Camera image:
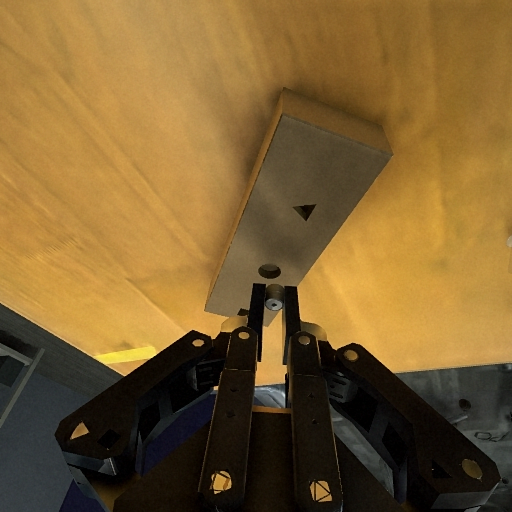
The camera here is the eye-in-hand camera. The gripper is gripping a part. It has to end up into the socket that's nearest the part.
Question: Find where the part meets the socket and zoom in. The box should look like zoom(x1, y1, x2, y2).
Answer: zoom(230, 220, 330, 320)
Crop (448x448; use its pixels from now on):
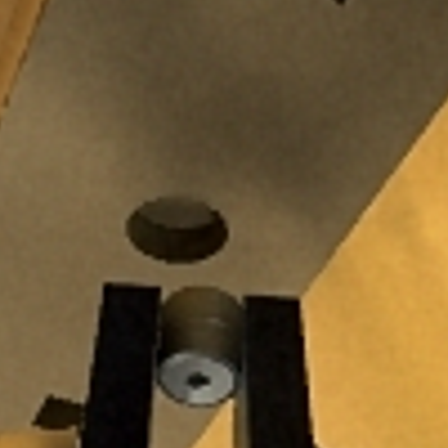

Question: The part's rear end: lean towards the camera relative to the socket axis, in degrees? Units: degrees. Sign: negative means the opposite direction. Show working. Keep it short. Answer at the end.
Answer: If it were straight, the part would be seen about 53° from end-on
It's seen about 47° from end-on
Its rear end leans 53 - 47 = 6° closer to the camera, so its leading end points farther from the camera
Answer: 6

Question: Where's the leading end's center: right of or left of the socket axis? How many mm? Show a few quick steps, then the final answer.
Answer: Leading end at (202, 313), socket at (177, 231)
Gap along the axis ≈ 18.4 mm
Pushed straight in, it lands at (208, 202)
Its miss has a component of 29.2 px right
Scale that way ≈ 7.46 px/mm
Offset = 29.2 / 7.46 = 3.9 mm
Answer: right, 3.9 mm

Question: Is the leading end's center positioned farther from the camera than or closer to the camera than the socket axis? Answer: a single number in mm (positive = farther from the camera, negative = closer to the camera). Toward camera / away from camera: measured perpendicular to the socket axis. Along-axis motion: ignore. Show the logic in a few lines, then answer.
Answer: Leading end at (202, 313), socket at (177, 231)
Gap along the axis ≈ 18.4 mm
Pushed straight in, it lands at (208, 202)
Its miss has a component of 31.1 px closer to the camera
Scale that way ≈ 4.87 px/mm
Offset = 31.1 / 4.87 = 6.4 mm
Answer: -6.4
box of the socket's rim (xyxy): [126, 197, 228, 263]
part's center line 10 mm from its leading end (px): (198, 375)
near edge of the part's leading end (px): (204, 283)
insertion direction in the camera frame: [0.08, -0.73, 0.68]
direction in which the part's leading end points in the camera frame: [0.09, -0.66, 0.75]
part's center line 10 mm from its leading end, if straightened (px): (198, 380)
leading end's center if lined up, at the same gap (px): (169, 341)
